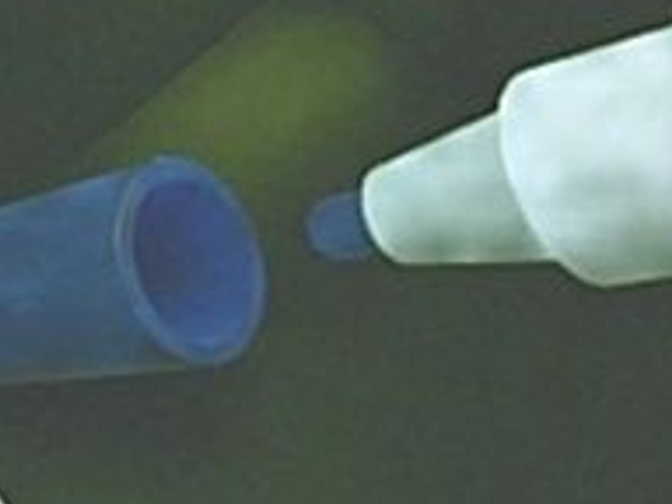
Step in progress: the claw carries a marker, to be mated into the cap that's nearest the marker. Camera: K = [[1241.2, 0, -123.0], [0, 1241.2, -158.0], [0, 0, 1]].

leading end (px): (322, 231)
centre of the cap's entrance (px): (193, 258)
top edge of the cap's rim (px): (172, 175)
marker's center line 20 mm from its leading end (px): (604, 167)
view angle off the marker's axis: 51°
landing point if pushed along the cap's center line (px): (190, 257)
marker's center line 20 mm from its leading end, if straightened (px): (608, 176)

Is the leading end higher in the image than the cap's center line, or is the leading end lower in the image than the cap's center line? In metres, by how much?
0.000 m
